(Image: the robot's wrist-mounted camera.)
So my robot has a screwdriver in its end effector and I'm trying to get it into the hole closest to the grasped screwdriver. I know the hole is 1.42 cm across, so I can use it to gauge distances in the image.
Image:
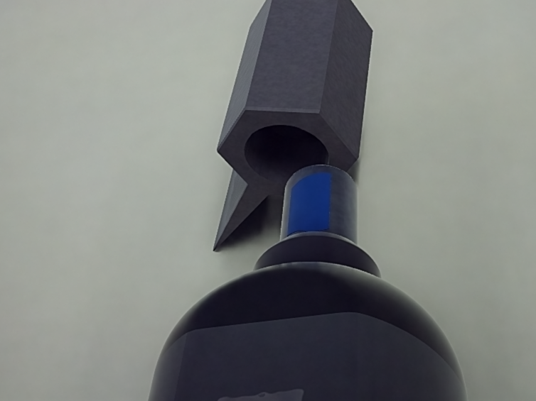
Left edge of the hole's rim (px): x=243, y=148
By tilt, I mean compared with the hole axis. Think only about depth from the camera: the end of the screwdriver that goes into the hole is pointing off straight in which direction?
Away from the camera
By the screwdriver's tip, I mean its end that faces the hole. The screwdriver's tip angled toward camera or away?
away
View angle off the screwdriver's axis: 43°
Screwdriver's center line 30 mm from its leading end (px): x=312, y=368
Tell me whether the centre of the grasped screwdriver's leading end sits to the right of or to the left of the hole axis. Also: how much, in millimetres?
Right, 6 mm
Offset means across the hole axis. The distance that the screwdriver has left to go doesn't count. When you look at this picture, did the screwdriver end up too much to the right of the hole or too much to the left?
right
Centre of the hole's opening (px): x=286, y=155
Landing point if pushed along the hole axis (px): x=333, y=109
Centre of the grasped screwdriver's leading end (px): x=321, y=190
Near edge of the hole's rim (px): x=290, y=125
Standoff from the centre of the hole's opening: 17 mm
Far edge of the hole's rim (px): x=282, y=184
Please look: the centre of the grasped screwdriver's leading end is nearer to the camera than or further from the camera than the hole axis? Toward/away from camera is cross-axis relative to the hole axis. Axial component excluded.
Nearer
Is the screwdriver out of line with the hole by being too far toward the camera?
Yes
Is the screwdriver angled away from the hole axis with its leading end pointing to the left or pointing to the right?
Left
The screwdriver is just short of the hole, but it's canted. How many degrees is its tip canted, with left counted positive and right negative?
+3°
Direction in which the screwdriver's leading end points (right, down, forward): [0.06, -0.62, 0.78]
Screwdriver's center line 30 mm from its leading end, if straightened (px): x=293, y=382
